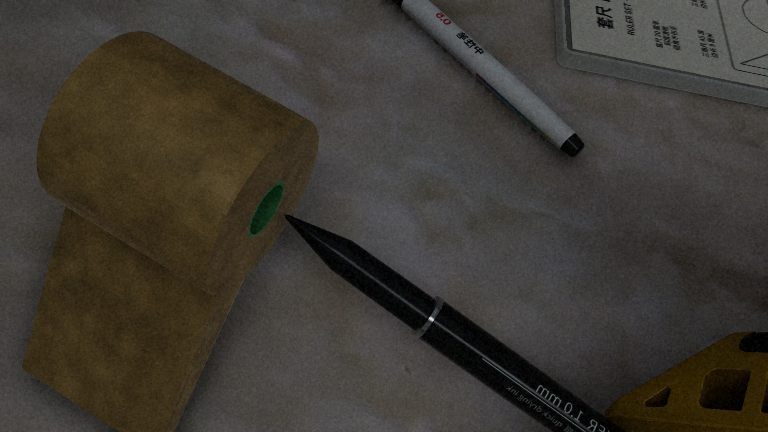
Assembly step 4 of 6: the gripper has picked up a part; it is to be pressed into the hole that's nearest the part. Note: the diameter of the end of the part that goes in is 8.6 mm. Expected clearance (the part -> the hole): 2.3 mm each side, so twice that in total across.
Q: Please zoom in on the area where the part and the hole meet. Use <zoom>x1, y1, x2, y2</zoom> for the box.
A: <zoom>200, 100, 390, 290</zoom>
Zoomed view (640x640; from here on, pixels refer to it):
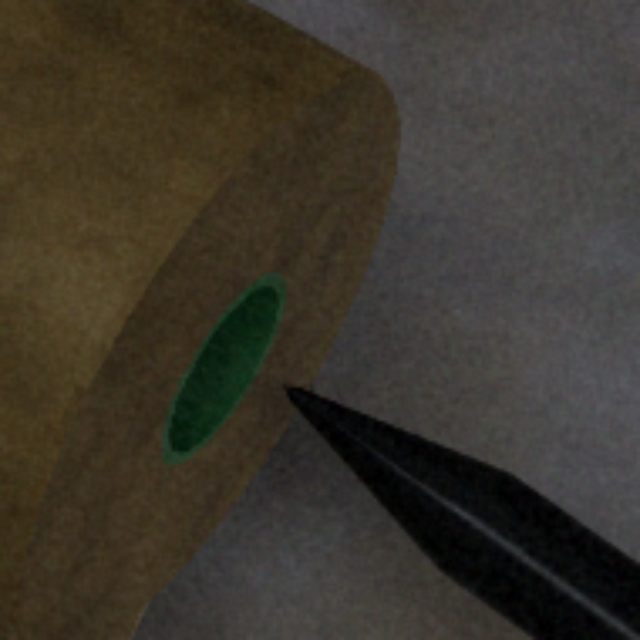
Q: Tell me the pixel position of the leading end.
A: x=284, y=386
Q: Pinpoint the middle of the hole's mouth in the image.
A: x=224, y=369
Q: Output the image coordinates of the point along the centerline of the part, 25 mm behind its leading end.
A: x=580, y=598
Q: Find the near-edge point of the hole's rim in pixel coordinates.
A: x=199, y=355
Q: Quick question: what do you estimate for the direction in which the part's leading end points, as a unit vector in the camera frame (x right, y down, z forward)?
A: [-0.81, -0.58, -0.04]
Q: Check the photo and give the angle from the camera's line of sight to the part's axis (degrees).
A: 85°
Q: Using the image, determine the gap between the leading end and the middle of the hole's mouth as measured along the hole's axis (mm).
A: 4.6 mm
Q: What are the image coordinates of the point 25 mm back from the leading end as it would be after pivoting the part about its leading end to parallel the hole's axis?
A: x=598, y=568
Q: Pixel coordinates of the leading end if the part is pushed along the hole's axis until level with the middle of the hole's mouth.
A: x=228, y=354
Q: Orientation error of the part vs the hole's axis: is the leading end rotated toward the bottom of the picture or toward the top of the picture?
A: Up
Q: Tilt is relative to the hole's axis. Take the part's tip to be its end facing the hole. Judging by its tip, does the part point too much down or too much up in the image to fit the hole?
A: up
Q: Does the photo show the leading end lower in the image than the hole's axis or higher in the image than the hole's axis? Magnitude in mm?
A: Higher, 1.0 mm
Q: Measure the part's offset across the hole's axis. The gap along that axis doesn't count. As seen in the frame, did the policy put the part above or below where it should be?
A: Above
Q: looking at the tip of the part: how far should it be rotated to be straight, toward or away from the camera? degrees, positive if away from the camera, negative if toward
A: +10°
